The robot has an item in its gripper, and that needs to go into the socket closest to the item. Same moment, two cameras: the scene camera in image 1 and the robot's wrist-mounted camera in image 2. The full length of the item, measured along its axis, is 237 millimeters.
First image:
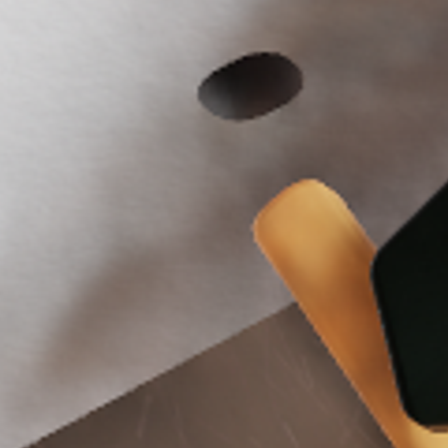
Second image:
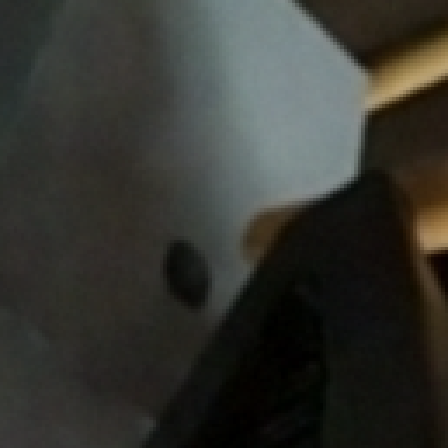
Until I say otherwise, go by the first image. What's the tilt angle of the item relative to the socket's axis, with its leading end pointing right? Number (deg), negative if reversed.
-16

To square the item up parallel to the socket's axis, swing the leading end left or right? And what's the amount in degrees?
right, 16°

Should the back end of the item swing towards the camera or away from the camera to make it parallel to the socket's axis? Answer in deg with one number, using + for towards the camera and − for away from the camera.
-1

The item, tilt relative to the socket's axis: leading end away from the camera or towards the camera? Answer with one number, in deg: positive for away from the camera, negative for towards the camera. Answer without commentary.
1
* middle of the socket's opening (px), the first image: x=251, y=87
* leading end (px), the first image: x=290, y=208
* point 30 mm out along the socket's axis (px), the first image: x=341, y=406
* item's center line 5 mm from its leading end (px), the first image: x=322, y=253
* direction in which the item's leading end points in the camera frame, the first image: [-0.52, -0.72, 0.46]
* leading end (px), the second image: x=261, y=246
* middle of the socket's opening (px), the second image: x=187, y=274
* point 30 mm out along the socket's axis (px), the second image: x=384, y=193
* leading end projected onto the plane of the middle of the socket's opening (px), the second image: x=186, y=276
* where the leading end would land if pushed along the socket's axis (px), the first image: x=255, y=85
